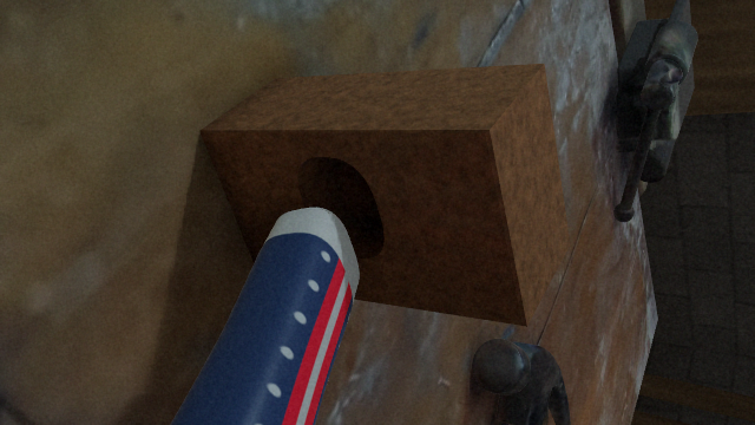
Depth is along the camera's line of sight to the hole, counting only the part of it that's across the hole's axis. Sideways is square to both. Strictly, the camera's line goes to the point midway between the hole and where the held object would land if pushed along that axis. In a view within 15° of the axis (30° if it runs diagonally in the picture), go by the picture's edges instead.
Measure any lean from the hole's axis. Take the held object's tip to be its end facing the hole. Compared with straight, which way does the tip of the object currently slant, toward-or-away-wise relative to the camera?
Away from the camera
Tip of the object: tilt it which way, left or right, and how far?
12.7° to the right
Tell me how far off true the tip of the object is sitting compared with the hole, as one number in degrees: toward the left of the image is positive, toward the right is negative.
12.7°
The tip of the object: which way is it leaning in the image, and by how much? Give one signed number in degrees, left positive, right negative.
12.7°
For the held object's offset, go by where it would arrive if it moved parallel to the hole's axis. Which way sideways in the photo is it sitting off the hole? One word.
right
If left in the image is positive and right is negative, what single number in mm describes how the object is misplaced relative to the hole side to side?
-3.1 mm
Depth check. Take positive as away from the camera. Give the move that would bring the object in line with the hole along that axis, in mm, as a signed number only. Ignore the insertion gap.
-2.1
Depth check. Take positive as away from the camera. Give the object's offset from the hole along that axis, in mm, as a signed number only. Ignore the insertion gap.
+2.1
